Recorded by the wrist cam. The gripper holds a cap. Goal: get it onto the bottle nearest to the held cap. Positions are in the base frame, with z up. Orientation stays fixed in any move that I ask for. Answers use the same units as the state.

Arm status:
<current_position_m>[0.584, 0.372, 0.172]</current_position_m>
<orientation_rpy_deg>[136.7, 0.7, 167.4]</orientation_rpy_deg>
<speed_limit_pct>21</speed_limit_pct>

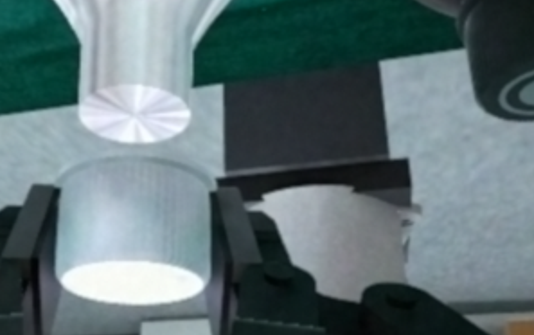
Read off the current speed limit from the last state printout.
21%
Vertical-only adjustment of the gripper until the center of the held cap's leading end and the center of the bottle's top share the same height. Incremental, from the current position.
[0.000, 0.000, -0.020]
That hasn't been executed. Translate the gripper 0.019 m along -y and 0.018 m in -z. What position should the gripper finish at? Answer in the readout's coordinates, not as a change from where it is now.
[0.584, 0.353, 0.154]
